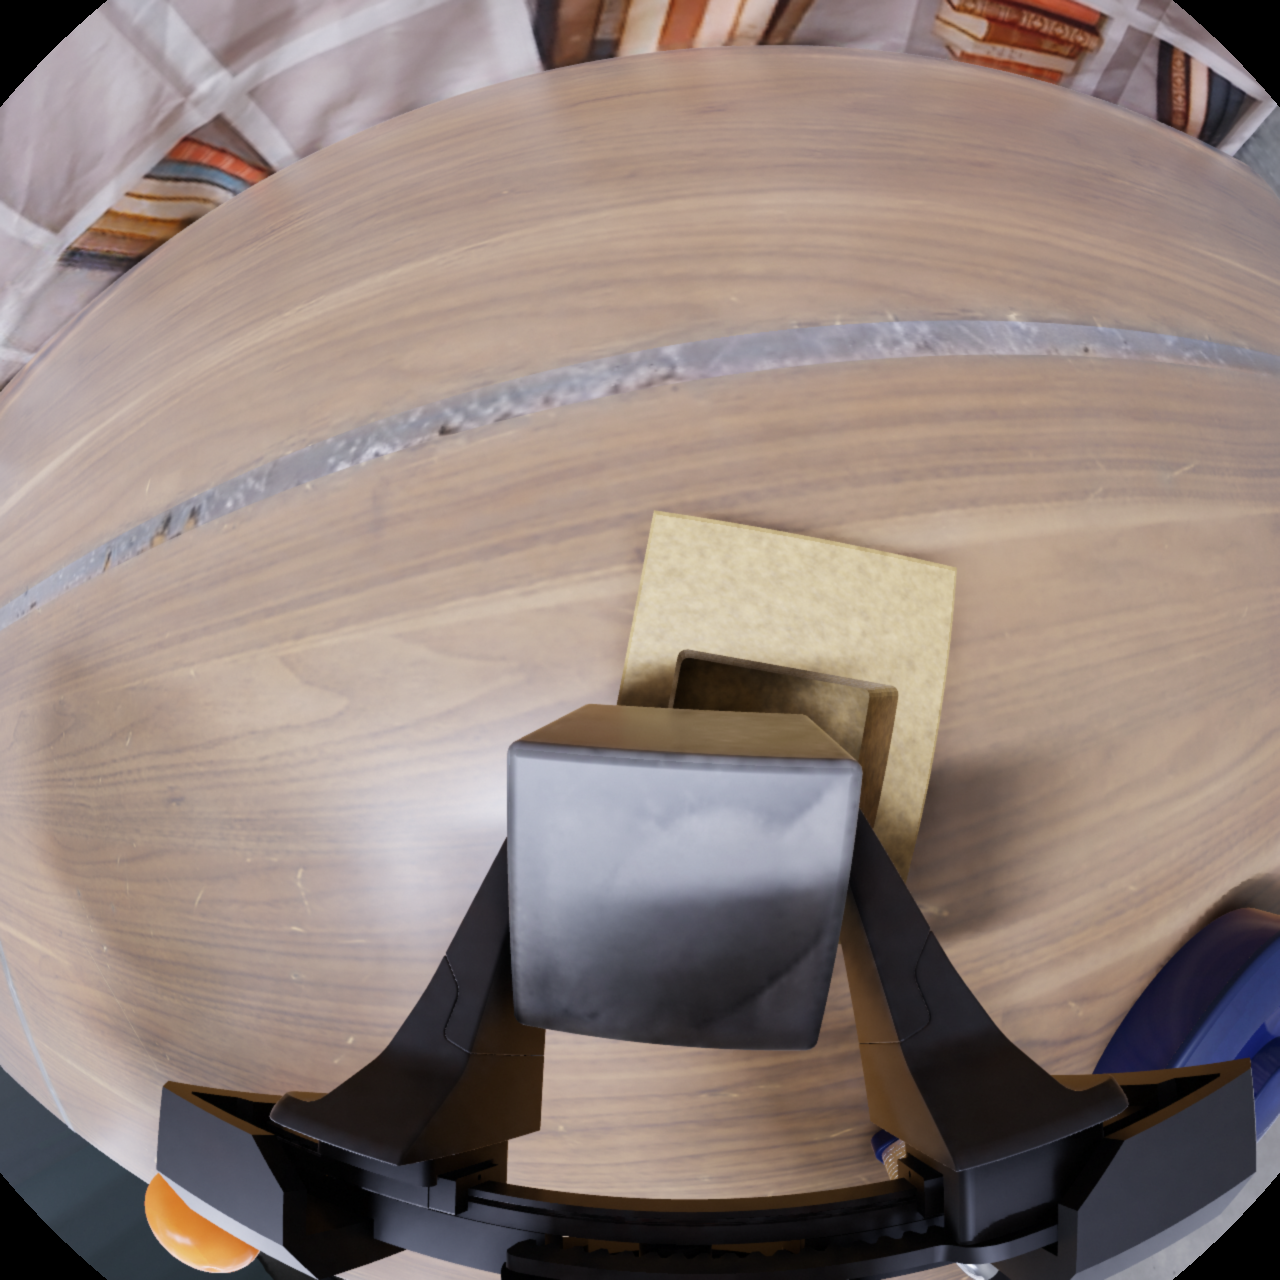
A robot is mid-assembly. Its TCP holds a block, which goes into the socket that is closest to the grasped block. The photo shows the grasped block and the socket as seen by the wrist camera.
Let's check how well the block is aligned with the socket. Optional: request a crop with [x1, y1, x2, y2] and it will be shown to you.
[320, 400, 1050, 1130]
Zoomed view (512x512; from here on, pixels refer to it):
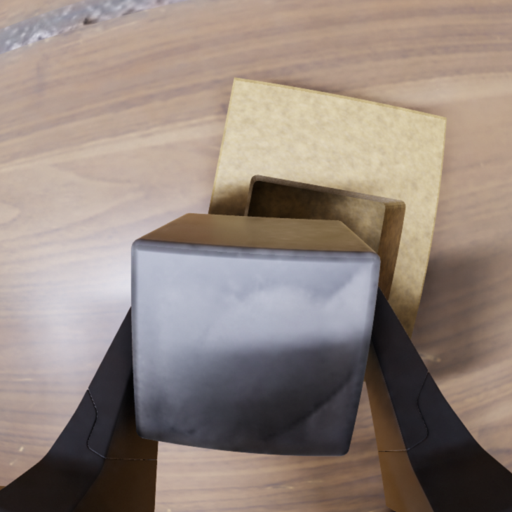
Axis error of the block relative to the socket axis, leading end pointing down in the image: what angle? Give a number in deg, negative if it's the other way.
-6.7
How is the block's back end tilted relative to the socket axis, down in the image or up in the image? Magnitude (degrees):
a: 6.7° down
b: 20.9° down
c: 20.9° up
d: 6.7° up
a
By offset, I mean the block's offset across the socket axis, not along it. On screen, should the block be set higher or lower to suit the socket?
higher
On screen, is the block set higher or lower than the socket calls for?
lower
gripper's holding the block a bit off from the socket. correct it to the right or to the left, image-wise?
to the right
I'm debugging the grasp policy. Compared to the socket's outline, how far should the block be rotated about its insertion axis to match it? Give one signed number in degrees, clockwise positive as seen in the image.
7.6°
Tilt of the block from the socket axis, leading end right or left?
right
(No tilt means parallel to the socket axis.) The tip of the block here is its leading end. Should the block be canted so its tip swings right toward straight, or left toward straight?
Left
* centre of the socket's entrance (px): (316, 267)
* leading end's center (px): (259, 293)
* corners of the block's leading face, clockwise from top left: (185, 212), (343, 220), (328, 364), (182, 353)
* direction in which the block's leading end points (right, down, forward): [0.13, -0.01, 0.99]
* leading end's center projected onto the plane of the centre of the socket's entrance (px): (259, 291)
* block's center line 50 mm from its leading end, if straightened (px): (254, 336)
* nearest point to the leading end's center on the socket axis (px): (318, 269)
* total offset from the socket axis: 21.8 mm
